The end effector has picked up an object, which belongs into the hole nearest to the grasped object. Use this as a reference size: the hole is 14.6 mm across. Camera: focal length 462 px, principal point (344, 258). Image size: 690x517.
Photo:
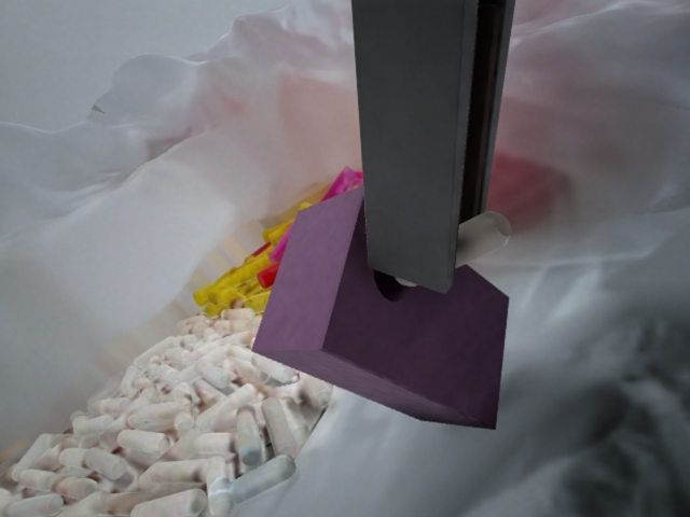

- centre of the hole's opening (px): (393, 274)
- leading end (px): (401, 273)
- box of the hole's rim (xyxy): [373, 247, 411, 301]
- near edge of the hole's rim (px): (374, 277)
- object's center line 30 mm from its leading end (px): (492, 230)
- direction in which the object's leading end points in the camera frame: [-0.56, 0.33, 0.76]
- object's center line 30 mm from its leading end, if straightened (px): (505, 254)
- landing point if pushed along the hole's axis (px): (394, 274)
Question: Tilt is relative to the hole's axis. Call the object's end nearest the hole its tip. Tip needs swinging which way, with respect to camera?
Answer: Toward the camera.
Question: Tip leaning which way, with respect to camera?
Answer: Away from the camera.
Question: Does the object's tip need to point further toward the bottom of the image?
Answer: No
